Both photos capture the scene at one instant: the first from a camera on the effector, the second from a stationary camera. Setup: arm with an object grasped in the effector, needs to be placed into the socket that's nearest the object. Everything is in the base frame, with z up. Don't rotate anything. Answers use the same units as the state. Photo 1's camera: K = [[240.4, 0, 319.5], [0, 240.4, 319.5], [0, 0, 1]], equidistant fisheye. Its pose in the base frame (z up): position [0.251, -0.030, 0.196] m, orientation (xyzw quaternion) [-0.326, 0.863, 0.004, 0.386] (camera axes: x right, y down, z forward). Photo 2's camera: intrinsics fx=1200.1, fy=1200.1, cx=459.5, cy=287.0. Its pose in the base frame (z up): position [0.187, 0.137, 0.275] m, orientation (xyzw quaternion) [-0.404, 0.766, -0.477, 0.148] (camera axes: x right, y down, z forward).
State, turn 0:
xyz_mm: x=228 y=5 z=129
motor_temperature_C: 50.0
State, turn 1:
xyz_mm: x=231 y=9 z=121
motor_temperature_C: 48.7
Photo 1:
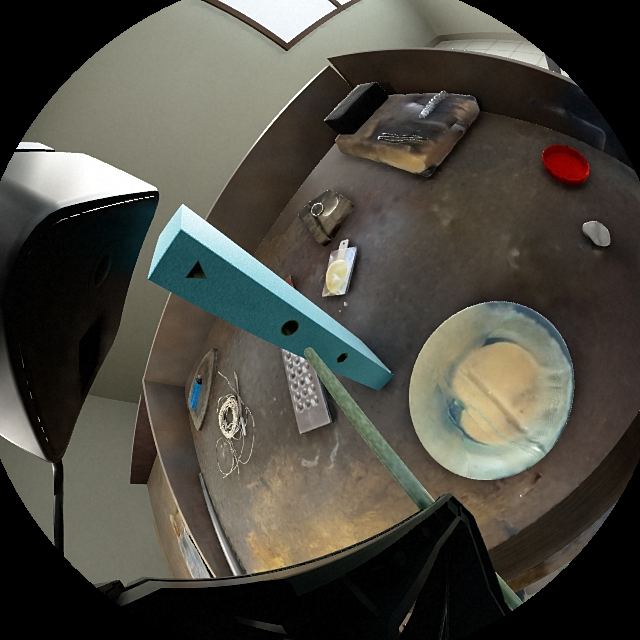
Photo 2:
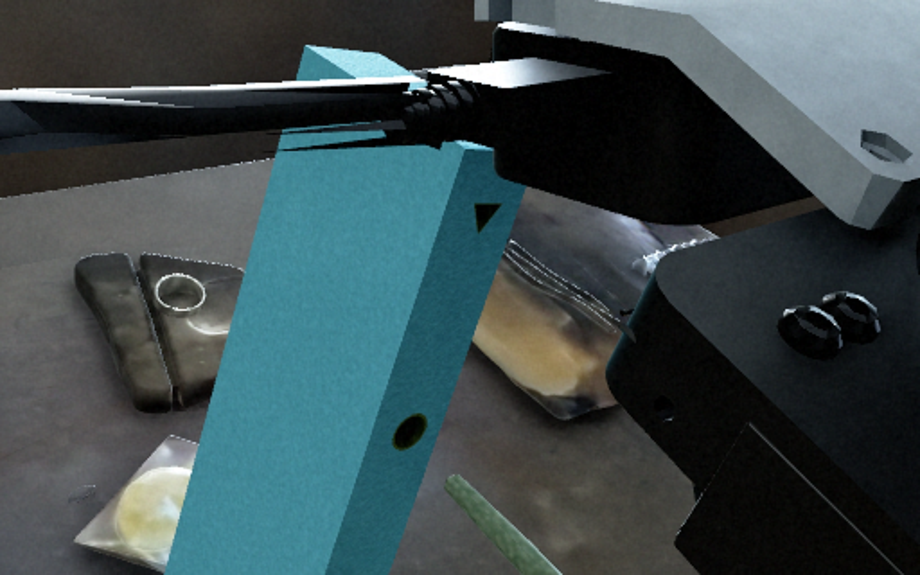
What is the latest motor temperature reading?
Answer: 48.7 C
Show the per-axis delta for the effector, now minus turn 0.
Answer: x=3 y=4 z=-8
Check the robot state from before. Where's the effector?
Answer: x=231 y=9 z=121
